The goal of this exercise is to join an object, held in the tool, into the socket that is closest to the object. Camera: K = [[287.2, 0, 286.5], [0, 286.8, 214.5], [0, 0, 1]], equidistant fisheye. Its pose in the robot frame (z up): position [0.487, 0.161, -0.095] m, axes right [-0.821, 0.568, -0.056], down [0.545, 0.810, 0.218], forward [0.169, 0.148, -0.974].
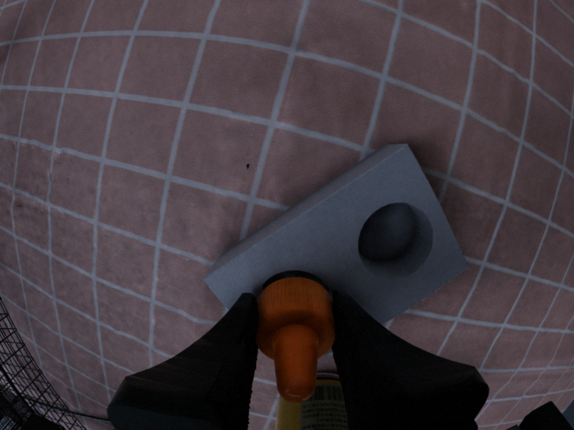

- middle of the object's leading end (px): (294, 307)
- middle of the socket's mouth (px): (294, 305)
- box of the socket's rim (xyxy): [256, 270, 333, 335]
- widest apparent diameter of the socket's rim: 76 px
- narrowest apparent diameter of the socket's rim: 65 px
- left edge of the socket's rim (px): (256, 302)
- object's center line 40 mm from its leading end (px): (297, 384)
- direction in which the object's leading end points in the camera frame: [0.00, -0.34, 0.94]
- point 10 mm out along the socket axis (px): (293, 317)
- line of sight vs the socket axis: 31°
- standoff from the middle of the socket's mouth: 2 mm
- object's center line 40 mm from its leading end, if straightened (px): (289, 373)
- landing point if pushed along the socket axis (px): (294, 304)
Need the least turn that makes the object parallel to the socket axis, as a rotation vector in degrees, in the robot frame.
[8, -2, 0]
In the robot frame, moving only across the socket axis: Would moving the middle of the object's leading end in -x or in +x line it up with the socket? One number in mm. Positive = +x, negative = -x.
0
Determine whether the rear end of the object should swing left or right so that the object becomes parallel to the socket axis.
left
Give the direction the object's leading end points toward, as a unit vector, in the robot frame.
[-0.03, -0.14, -0.99]
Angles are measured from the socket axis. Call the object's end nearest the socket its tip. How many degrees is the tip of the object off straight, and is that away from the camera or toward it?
7°, toward the camera
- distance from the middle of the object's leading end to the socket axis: 0 mm
